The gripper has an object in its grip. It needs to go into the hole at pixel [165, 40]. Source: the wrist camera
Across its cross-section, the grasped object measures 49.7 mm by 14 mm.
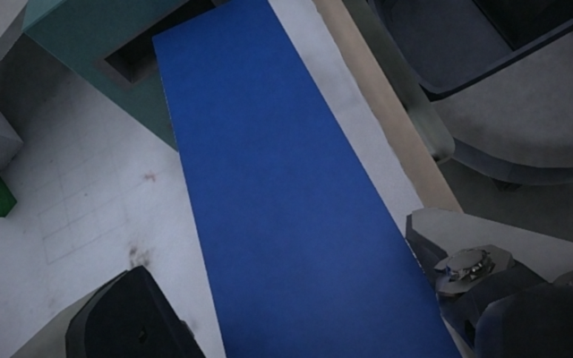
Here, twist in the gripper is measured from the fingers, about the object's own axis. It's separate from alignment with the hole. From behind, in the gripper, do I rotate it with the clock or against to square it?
against
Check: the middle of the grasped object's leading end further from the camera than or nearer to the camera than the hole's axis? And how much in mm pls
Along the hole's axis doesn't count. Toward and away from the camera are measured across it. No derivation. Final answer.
4.4 mm nearer
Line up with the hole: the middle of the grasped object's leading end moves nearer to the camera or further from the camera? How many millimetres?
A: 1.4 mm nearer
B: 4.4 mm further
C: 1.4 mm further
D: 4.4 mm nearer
B
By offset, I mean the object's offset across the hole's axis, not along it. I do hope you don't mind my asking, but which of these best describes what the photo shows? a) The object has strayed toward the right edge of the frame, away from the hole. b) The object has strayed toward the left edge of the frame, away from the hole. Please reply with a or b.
a
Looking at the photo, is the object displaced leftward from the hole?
No
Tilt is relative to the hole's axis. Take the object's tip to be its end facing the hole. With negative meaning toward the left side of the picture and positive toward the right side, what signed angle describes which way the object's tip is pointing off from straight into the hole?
-3°
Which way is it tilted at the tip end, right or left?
left
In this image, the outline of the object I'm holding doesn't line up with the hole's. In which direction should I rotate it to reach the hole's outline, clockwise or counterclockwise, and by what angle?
Counterclockwise, 11°.
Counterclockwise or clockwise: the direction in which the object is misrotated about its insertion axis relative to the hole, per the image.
clockwise
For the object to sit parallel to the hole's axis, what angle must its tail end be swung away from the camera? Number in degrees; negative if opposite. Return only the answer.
-1
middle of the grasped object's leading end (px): (212, 25)
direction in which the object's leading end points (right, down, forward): [-0.32, -0.76, 0.57]
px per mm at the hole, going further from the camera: 2.1
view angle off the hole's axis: 32°
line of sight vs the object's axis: 33°
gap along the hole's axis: 1.9 mm
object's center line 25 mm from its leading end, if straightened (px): (222, 60)
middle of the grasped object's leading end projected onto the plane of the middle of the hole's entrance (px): (211, 23)
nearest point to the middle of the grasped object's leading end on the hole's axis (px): (166, 43)
